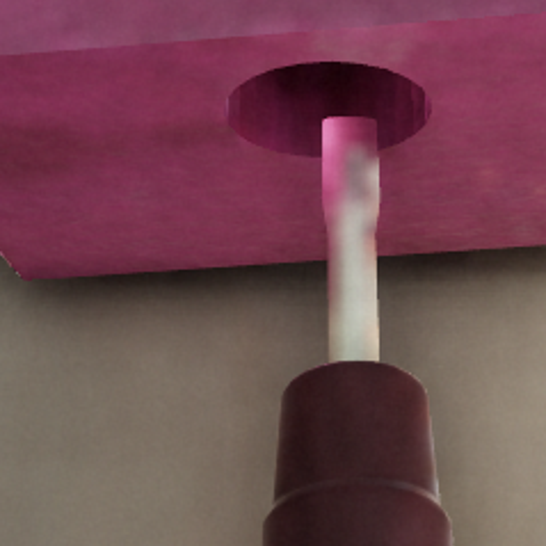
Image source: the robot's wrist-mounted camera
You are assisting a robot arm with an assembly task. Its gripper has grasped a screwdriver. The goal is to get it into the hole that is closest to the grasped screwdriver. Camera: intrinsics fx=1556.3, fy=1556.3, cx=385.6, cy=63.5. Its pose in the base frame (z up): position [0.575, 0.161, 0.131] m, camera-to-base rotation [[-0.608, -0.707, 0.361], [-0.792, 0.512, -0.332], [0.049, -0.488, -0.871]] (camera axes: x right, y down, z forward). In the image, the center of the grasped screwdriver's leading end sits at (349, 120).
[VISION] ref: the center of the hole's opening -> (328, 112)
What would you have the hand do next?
Swing the screwdriver's rear end 12 degrees away from the camera, pivoting on its leading end. Then push it straight in.
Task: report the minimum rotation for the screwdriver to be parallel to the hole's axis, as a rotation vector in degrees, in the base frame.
[-7, -10, 1]
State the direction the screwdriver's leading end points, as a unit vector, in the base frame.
[0.79, -0.58, -0.21]
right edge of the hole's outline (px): (431, 110)
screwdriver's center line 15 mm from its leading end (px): (352, 298)
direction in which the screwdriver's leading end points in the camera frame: [-0.03, -0.75, 0.66]
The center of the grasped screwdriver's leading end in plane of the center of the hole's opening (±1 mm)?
yes
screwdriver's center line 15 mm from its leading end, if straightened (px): (353, 320)
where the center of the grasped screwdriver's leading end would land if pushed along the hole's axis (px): (349, 113)
